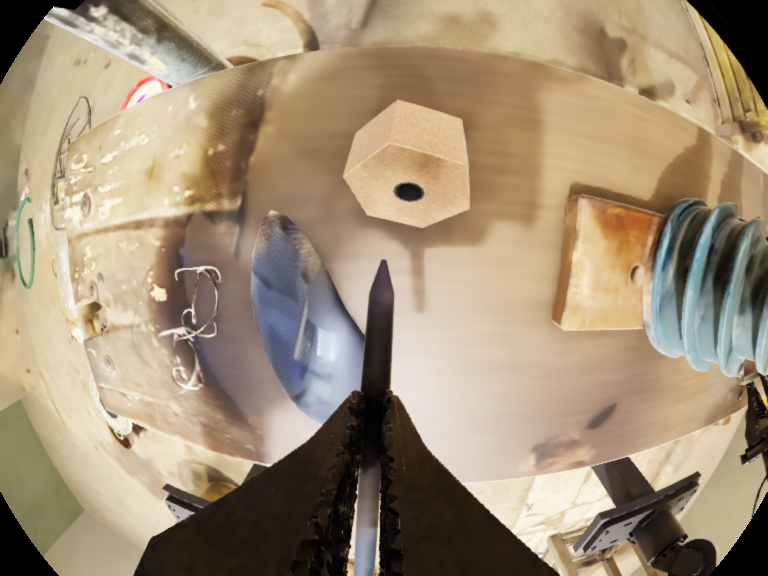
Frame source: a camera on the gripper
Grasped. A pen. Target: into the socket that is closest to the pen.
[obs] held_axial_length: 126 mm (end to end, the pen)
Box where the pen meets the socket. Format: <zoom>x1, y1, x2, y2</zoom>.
<zoom>230, 120, 480, 370</zoom>
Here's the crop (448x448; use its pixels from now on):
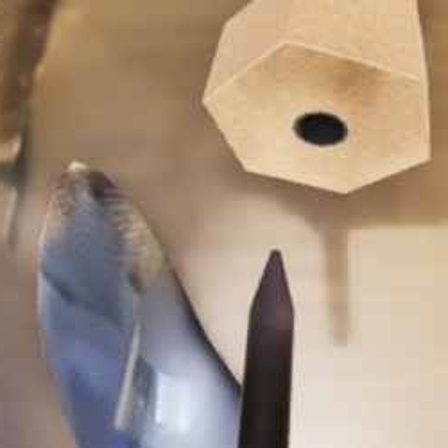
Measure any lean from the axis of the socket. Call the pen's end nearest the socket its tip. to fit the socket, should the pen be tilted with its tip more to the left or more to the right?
right
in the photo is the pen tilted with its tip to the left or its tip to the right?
left
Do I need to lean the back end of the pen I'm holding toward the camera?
Yes.
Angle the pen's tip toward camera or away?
away
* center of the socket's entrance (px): (320, 129)
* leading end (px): (275, 251)
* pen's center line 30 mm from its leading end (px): (265, 400)
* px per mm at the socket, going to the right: 4.3
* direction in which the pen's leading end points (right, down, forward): [0.06, -0.95, 0.30]
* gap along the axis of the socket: 32 mm
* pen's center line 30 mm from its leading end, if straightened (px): (254, 398)
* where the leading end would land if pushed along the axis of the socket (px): (294, 126)
